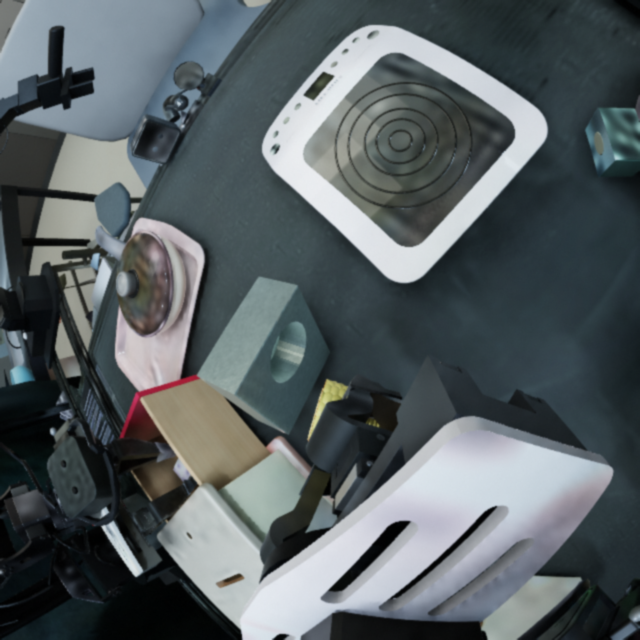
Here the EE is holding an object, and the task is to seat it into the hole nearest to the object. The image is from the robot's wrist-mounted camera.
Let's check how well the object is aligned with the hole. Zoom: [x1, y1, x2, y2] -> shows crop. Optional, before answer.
[130, 260, 370, 500]
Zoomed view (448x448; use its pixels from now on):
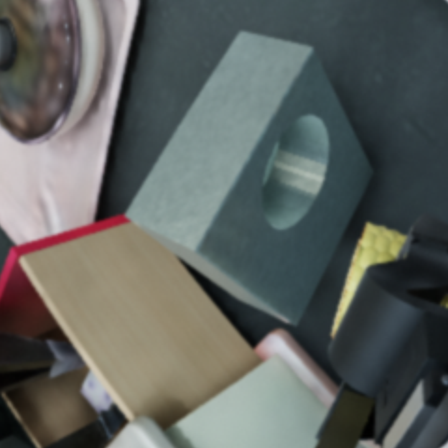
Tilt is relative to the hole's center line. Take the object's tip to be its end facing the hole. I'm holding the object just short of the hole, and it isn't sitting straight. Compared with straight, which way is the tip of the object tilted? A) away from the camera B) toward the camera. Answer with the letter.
B
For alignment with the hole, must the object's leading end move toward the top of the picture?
Yes
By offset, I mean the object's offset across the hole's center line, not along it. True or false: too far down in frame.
True
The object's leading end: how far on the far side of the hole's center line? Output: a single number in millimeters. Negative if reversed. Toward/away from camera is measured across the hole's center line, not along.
-25
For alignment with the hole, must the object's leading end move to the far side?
Yes
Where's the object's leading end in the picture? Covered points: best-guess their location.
(345, 287)
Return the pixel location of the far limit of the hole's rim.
(321, 185)
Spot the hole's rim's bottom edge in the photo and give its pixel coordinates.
(276, 228)
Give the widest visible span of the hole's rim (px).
119 px
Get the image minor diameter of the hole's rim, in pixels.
57 px
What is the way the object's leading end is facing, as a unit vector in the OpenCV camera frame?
[-0.96, -0.26, 0.08]
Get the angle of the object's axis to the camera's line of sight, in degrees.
89°
